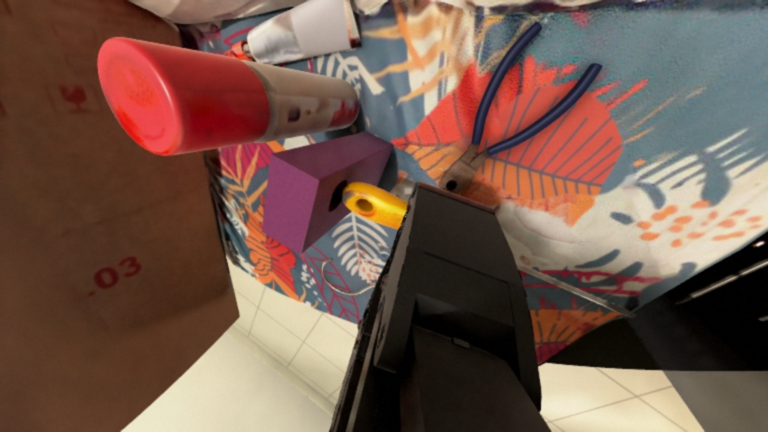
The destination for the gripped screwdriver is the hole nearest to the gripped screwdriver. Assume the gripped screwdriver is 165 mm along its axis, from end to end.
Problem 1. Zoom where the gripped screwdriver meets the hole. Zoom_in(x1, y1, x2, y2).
zoom_in(310, 140, 410, 240)
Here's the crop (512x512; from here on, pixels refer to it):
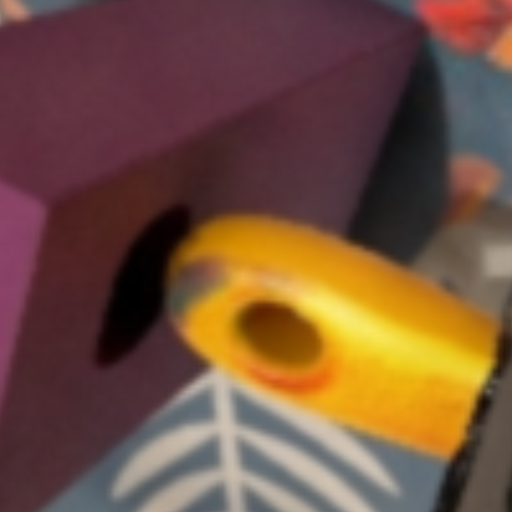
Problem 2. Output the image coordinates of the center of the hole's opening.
[143, 286]
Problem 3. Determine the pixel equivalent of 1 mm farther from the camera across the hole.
3.0
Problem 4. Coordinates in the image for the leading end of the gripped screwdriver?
[171, 259]
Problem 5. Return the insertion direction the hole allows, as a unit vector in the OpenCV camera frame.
[-0.87, -0.48, 0.12]
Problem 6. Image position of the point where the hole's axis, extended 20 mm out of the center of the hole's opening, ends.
[297, 371]
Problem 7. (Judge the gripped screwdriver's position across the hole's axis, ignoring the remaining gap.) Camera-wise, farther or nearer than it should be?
Farther
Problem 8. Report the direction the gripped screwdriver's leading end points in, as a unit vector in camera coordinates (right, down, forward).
[-0.91, -0.40, 0.12]
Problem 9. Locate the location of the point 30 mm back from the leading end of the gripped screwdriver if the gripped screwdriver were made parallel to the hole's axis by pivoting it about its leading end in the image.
[399, 383]
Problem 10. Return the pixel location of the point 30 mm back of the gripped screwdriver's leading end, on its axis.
[409, 363]
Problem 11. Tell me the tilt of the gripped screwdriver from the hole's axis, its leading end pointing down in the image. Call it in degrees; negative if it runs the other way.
+5
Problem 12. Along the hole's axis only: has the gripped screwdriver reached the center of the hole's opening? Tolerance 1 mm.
yes
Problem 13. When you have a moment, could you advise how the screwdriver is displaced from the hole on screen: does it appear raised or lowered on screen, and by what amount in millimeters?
Raised, 4 mm
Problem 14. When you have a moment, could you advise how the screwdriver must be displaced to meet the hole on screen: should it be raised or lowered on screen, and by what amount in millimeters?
Lowered, 4 mm
